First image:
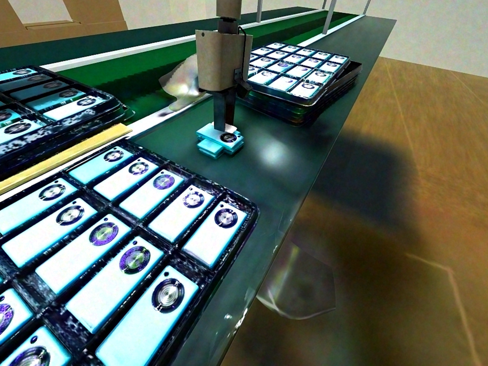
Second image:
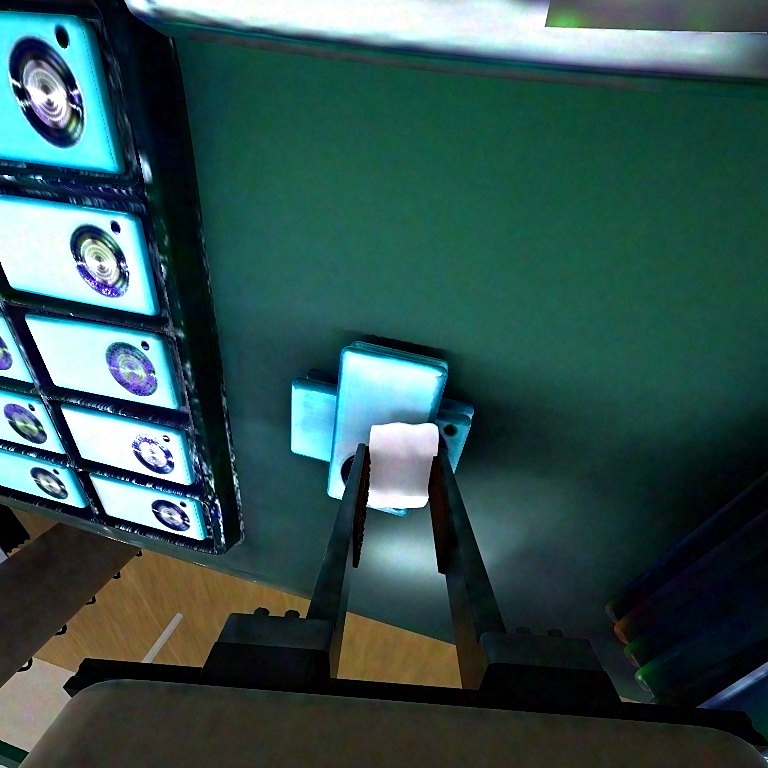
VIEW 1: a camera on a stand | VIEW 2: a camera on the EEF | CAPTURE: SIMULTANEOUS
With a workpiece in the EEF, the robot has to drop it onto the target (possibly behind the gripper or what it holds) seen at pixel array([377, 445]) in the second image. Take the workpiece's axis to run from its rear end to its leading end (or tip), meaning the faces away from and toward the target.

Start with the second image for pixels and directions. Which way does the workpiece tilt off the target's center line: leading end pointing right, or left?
left
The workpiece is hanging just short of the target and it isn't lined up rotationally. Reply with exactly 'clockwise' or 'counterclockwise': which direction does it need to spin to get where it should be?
clockwise
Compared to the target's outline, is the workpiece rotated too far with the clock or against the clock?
against
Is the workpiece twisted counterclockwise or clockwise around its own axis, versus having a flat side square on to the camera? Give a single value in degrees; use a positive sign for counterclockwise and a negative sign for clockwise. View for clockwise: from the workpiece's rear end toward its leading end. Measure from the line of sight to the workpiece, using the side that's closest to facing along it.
-5
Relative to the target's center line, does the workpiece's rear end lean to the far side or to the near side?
far side
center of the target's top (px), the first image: (219, 133)
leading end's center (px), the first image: (223, 127)
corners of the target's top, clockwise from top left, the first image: (195, 131), (209, 122), (243, 136), (231, 147)
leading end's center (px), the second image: (401, 466)
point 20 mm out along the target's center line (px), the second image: (369, 468)
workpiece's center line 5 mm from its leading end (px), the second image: (401, 473)
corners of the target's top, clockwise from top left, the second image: (341, 350), (446, 373), (406, 519), (327, 497)
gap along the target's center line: 0.011 m
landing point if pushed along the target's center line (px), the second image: (404, 453)
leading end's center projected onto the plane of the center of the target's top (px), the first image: (224, 131)
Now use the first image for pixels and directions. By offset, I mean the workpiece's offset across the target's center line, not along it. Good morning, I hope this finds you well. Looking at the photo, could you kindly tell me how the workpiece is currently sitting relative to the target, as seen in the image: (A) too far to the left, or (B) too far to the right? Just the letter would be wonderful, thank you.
B
